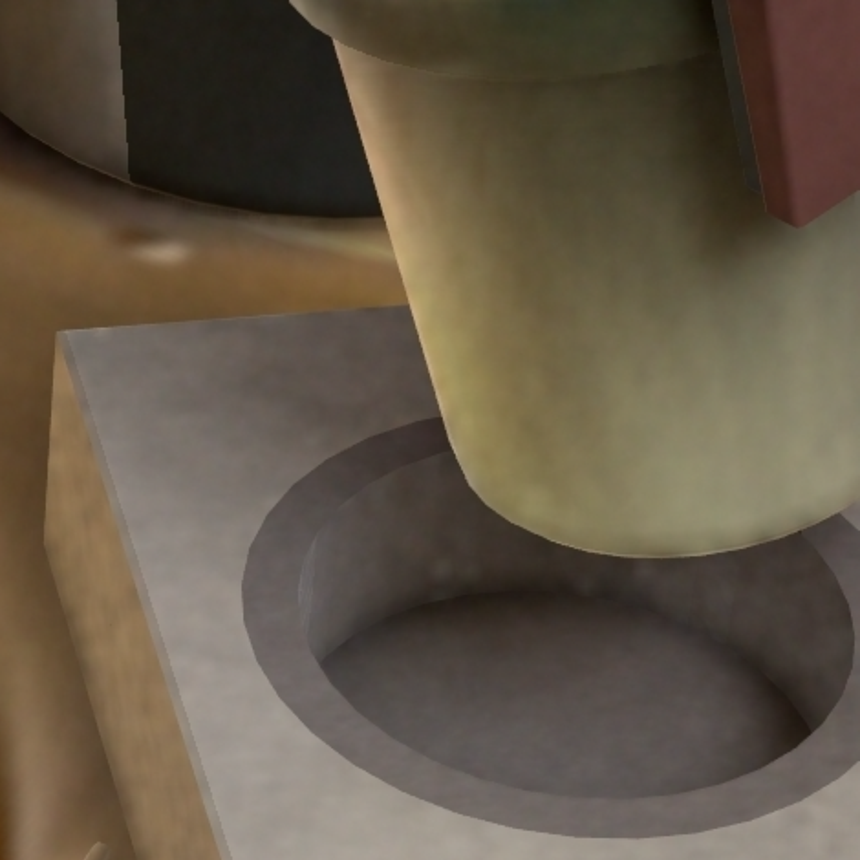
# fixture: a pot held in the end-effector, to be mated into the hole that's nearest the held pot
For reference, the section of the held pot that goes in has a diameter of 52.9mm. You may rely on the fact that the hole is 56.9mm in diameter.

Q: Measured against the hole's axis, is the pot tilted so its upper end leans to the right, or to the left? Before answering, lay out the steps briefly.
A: Leading end at (697, 428)
50 mm back along its center line: (629, 8)
If it were straight, that would be at (759, 24)
The difference has a component of 131.1 px to the left
At about 10.27 px/mm, that's 131.1 / 10.27 = 12.8 mm
Its upper end leans asin(12.8 / 50) = 15° that way, so its leading end points to the right
So: Left

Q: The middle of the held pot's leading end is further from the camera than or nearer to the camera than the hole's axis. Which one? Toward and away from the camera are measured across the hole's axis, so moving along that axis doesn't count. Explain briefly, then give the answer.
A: Leading end at (697, 428), hole at (576, 612)
Gap along the axis ≈ 12.6 mm
Pushed straight in, it lands at (683, 523)
Its miss has a component of 103.3 px further from the camera
Scale that way ≈ 6.05 px/mm
Offset = 103.3 / 6.05 = 17.1 mm
So: Further

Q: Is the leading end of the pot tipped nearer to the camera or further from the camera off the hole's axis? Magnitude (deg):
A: Nearer, 3°

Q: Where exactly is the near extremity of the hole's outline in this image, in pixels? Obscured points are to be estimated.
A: (547, 794)

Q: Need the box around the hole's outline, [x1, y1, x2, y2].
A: [299, 441, 852, 798]

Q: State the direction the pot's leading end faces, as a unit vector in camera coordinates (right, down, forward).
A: [0.19, 0.81, 0.55]

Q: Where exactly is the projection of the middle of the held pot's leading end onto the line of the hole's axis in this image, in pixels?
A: (589, 516)
